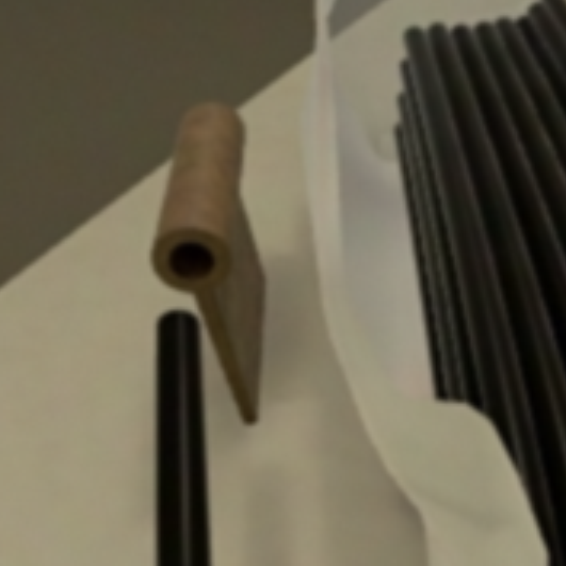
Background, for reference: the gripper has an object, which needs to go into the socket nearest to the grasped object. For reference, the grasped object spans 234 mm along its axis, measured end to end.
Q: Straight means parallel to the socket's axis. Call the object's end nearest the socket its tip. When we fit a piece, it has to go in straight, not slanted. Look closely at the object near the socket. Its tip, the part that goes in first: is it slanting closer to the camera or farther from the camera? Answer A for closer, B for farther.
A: A
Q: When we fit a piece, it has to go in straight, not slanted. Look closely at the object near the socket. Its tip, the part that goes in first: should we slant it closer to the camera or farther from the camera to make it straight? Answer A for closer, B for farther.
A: B
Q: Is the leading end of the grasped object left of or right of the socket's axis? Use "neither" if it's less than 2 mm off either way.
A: neither
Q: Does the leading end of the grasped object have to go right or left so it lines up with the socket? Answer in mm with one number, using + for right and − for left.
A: 0.4
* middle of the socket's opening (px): (191, 261)
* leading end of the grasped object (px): (178, 325)
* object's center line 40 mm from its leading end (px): (182, 495)
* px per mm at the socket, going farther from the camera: 3.8
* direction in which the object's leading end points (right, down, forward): [-0.03, -0.61, 0.79]
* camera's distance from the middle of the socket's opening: 20.6 cm
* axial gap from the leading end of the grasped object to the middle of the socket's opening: 24.1 mm
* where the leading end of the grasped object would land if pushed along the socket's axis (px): (190, 254)
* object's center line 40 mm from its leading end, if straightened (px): (152, 480)
